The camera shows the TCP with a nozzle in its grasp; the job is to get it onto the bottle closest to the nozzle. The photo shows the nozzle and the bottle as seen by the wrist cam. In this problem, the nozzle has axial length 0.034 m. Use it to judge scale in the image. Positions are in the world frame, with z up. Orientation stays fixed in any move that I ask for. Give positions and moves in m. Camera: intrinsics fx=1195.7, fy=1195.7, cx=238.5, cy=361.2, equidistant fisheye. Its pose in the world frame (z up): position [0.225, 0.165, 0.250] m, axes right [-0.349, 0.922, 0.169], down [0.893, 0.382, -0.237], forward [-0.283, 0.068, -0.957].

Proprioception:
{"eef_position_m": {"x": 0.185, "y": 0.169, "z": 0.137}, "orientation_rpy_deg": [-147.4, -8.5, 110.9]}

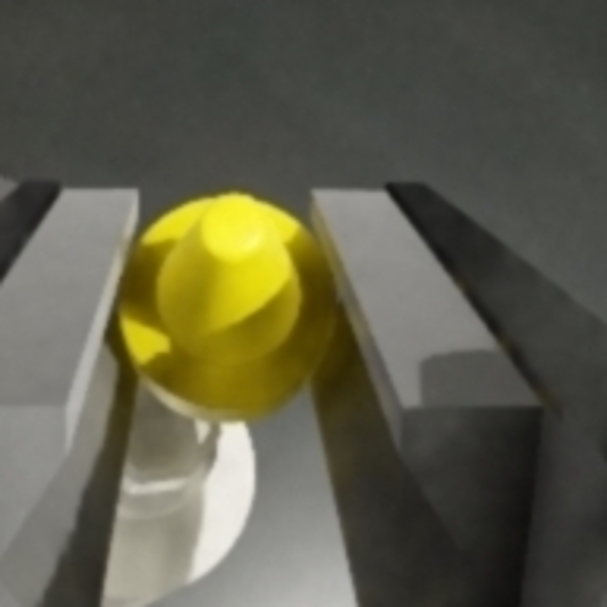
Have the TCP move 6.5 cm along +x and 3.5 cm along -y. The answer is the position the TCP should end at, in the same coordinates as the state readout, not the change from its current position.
{"x": 0.250, "y": 0.134, "z": 0.137}
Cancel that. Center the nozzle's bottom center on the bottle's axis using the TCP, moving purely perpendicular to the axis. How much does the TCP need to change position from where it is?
{"x": 0.008, "y": -0.003, "z": 0.000}
